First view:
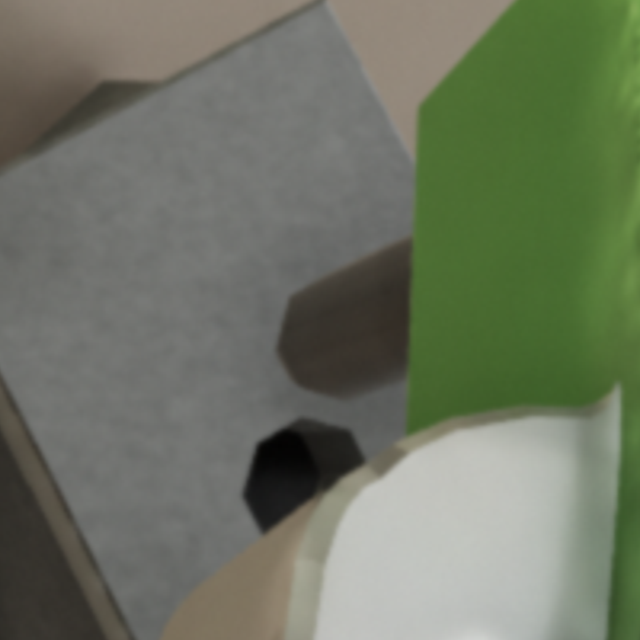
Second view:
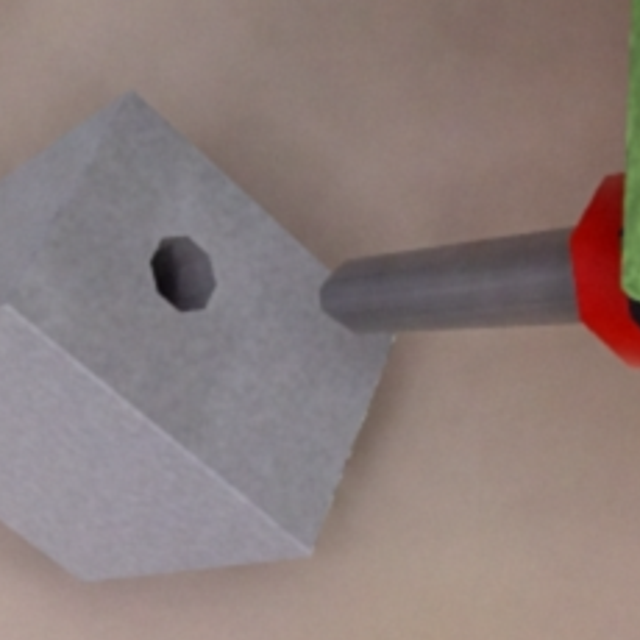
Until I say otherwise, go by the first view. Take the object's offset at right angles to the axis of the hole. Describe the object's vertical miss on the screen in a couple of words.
Too far up
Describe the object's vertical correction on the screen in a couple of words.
Move it down
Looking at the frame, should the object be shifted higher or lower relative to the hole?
Lower
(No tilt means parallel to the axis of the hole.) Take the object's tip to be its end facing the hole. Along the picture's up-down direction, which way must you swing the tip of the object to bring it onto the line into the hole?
Upward
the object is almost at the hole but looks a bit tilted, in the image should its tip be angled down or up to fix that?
its tip should be angled up.
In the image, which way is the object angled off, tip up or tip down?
Tip down
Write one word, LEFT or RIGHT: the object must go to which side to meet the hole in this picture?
RIGHT
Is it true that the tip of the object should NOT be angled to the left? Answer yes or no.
yes
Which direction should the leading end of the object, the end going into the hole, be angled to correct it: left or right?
right
